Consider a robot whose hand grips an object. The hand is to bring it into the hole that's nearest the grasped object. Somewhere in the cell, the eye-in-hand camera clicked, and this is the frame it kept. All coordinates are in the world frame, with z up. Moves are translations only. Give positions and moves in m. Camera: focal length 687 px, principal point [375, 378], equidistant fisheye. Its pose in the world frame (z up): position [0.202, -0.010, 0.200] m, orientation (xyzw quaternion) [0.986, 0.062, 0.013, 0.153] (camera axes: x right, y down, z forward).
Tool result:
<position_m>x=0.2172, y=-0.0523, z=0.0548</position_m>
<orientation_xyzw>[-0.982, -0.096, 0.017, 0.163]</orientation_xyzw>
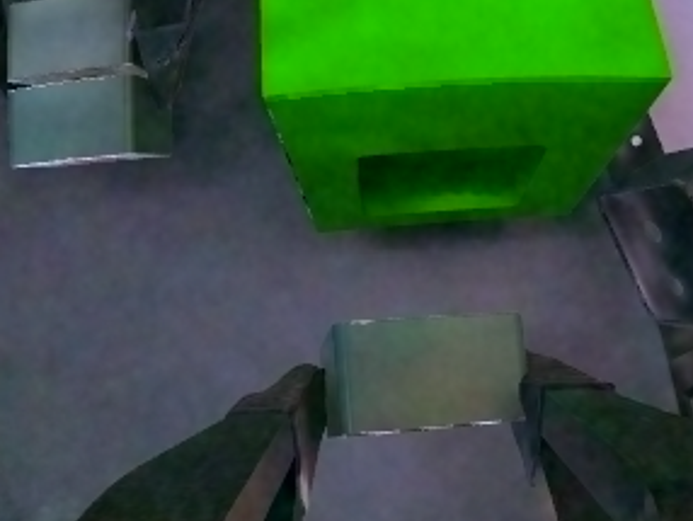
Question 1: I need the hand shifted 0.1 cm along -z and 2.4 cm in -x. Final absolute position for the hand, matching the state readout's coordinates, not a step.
x=0.1932, y=-0.0523, z=0.0538
